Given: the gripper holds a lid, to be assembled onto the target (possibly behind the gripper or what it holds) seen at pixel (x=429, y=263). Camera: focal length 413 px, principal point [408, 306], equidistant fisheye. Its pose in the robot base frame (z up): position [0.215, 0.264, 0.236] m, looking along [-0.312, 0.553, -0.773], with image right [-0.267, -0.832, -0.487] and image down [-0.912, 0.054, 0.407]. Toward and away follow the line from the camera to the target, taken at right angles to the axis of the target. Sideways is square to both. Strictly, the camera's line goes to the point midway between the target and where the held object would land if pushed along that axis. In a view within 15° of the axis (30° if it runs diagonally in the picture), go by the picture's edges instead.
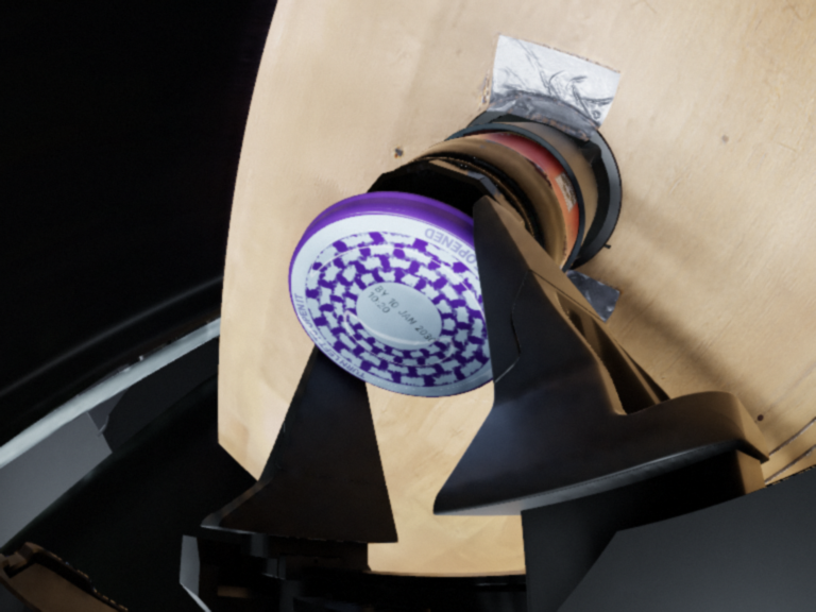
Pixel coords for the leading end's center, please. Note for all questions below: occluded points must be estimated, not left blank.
[405, 302]
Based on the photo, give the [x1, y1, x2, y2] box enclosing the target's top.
[348, 163, 527, 350]
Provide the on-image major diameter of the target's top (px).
198
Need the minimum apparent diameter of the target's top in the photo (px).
166
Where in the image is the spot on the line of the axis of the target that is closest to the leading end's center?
[405, 281]
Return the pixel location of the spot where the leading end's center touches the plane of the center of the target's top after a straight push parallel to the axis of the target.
[428, 283]
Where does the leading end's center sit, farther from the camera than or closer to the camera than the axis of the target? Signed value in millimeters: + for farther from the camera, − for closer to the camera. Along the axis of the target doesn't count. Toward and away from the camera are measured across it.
4.6
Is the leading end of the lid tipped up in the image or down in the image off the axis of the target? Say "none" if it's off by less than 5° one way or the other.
Up
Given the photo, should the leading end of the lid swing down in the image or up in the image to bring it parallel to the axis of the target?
Down
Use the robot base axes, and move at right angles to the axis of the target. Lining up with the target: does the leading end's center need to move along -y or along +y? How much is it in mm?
2.0 mm -y
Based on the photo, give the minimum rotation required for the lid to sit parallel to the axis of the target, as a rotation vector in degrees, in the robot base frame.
[-8, 16, 0]
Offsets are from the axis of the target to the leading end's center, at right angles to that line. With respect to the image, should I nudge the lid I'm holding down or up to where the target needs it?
up
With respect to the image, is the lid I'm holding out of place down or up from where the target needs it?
down
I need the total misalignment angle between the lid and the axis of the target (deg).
17.9
